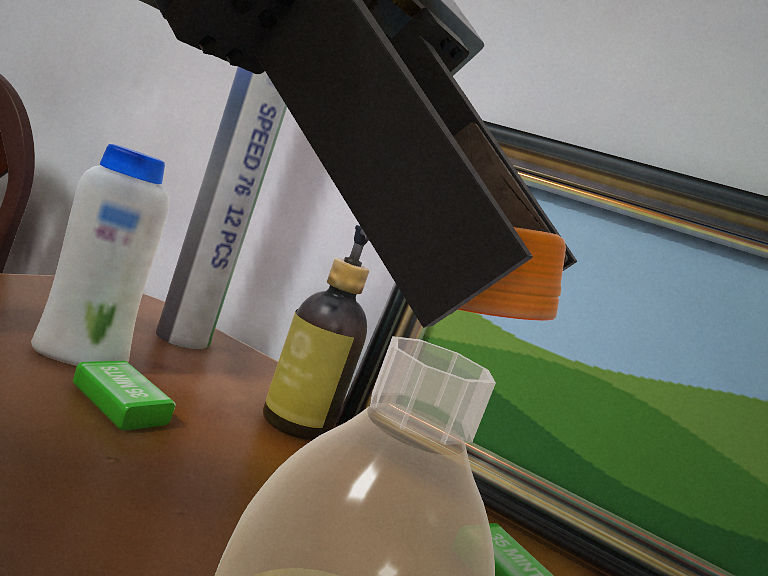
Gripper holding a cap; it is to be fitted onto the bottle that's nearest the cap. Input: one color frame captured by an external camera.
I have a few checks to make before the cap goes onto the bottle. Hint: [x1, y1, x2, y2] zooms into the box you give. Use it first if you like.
[310, 190, 570, 450]
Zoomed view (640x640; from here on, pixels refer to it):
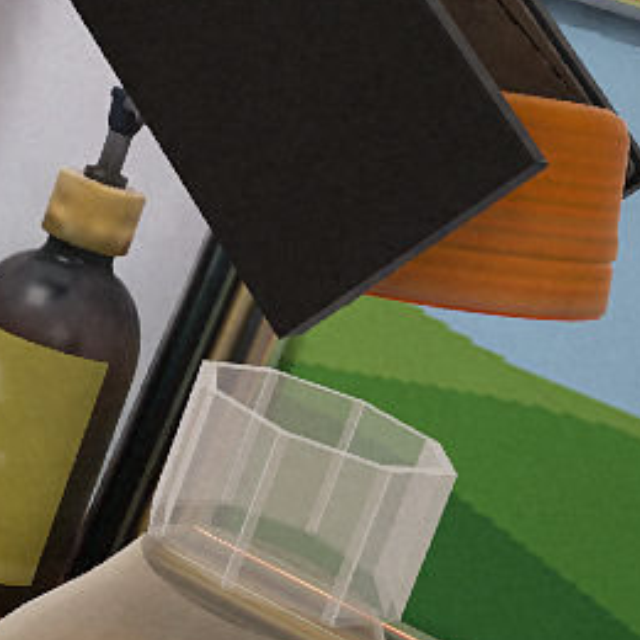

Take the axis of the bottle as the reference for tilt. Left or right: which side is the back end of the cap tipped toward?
Left

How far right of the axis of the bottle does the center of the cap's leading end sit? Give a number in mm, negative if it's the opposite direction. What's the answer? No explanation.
5

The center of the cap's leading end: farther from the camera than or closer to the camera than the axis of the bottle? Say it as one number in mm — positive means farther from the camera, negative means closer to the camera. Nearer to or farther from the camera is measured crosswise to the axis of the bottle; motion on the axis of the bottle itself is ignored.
4

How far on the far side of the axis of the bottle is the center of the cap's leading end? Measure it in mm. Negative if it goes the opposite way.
4
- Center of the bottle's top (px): [325, 415]
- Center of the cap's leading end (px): [433, 289]
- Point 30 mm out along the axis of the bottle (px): [439, 116]
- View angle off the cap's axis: 84°
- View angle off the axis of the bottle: 77°
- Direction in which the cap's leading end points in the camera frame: [-0.14, 0.99, 0.09]
